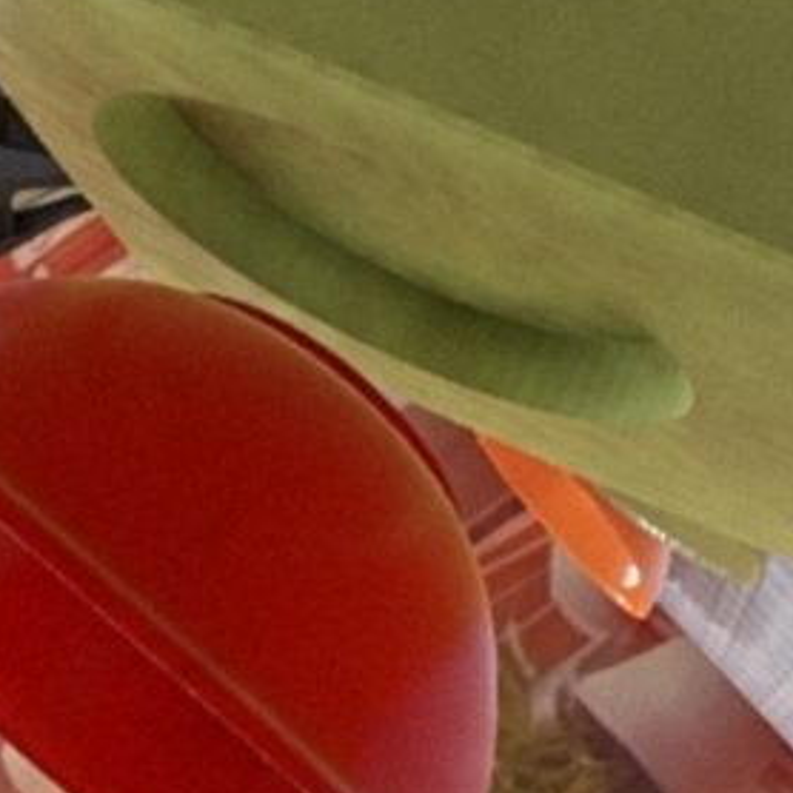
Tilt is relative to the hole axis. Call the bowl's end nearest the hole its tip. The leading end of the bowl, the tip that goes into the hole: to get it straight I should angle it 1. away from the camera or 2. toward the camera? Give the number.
2
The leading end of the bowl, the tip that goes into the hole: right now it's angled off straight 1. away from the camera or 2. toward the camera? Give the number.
1
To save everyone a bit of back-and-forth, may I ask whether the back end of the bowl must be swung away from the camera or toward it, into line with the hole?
Away
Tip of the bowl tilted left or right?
Right
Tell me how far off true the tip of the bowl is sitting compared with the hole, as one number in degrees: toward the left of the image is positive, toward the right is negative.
-12.8°
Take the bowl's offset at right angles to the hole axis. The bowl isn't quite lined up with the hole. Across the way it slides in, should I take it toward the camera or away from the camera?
toward
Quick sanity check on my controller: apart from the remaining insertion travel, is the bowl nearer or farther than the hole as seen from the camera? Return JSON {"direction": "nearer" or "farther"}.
{"direction": "farther"}
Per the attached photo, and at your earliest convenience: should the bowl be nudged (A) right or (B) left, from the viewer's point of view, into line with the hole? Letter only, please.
A
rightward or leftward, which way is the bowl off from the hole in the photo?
leftward
